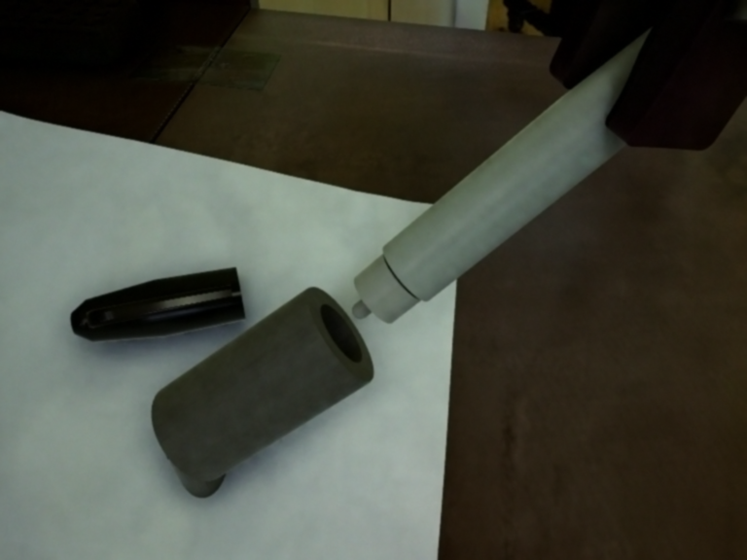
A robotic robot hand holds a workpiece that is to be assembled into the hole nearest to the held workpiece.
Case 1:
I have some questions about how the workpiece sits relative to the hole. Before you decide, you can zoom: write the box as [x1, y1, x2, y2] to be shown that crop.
[300, 120, 680, 500]
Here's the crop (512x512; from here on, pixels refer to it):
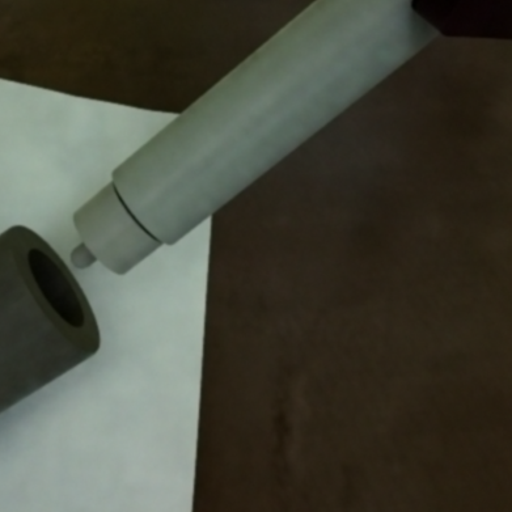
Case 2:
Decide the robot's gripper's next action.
Swing the workpiece's back end 4.9 deg down in the image and 6.1 deg away from the camera, pivoting on its leading end. Shift the workpiece 0.18 cm down in the image and 0.33 cm away from the camera. Then slide it straight in.
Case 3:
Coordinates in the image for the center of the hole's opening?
(56,287)
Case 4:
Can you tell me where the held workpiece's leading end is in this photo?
(73,264)
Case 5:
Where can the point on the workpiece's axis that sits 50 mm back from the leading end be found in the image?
(309,74)
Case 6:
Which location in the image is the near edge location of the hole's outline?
(44,296)
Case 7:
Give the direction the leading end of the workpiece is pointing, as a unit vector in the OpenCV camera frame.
[-0.74, 0.60, 0.31]
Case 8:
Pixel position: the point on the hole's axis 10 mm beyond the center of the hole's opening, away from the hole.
(101,257)
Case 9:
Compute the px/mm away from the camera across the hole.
1.7
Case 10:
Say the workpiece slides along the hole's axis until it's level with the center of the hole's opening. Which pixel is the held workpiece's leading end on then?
(46,282)
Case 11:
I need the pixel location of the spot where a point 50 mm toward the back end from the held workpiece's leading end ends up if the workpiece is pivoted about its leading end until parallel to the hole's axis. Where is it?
(324,97)
